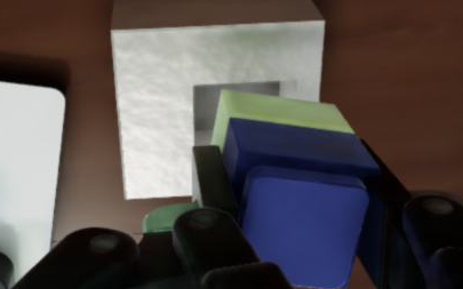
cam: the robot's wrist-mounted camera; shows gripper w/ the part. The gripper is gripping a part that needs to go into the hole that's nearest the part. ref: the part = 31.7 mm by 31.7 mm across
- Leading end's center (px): (266, 149)
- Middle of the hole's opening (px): (244, 127)
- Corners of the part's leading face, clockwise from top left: (221, 88), (335, 104), (309, 205), (201, 192)
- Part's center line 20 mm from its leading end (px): (280, 183)
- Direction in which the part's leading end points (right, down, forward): [-0.05, -0.33, 0.94]
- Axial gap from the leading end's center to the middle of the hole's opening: 27.2 mm
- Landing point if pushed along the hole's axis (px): (252, 102)
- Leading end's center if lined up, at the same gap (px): (257, 176)
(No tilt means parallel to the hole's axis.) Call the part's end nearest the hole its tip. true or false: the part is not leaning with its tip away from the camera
false
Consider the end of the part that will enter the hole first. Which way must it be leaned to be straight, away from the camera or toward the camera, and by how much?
Toward the camera, 7°
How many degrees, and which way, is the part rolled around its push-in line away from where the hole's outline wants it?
11° clockwise.
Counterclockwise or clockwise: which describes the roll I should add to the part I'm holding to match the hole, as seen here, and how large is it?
Counterclockwise, 11°.
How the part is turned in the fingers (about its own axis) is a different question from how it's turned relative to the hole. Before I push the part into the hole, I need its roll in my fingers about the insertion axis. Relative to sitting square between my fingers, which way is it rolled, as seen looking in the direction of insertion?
Clockwise
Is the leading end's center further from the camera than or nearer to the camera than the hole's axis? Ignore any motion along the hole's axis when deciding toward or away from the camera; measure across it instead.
Nearer
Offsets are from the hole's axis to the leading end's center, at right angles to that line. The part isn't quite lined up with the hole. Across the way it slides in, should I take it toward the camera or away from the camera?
away
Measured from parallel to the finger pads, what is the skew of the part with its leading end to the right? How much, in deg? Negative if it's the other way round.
1
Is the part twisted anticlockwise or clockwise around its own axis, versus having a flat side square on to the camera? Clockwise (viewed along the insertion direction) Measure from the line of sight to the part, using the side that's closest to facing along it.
Clockwise
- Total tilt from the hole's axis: 8°
